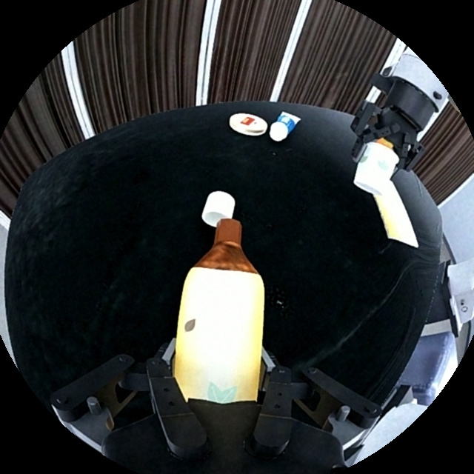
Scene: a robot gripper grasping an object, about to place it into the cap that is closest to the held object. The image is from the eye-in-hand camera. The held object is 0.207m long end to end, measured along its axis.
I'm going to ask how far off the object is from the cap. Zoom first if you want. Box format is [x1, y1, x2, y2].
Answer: [180, 190, 300, 310]
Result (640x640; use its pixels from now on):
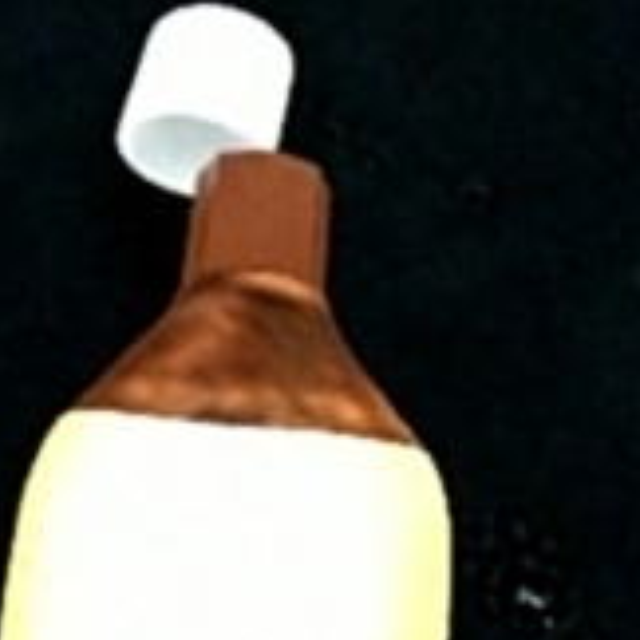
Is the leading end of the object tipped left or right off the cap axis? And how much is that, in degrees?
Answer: Left, 5.8°
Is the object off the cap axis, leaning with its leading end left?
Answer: Yes
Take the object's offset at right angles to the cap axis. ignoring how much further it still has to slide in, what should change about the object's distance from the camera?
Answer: make it farther
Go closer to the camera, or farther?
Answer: Farther.
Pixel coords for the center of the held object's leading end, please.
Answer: (263, 183)
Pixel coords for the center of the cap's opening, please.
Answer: (193, 155)
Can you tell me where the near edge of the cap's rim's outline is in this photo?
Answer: (200, 117)
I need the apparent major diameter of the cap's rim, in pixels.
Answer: 133 px
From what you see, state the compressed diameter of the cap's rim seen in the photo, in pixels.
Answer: 72 px
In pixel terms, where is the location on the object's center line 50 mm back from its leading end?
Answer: (235, 466)
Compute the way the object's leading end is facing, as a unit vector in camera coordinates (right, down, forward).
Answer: [0.07, -0.90, 0.43]
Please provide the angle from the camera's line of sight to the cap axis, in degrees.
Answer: 57.2°
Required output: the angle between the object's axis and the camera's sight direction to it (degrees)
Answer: 60.6°
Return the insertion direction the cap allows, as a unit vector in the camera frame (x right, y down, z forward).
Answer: [0.16, -0.86, 0.48]
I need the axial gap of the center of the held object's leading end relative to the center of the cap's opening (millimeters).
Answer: 7.0 mm
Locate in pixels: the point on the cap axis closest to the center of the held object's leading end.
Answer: (184, 186)
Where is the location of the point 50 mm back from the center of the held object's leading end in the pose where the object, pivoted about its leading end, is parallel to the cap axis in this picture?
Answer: (204, 457)
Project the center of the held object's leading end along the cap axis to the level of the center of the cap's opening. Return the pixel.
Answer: (270, 150)
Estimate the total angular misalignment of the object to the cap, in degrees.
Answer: 6.2°
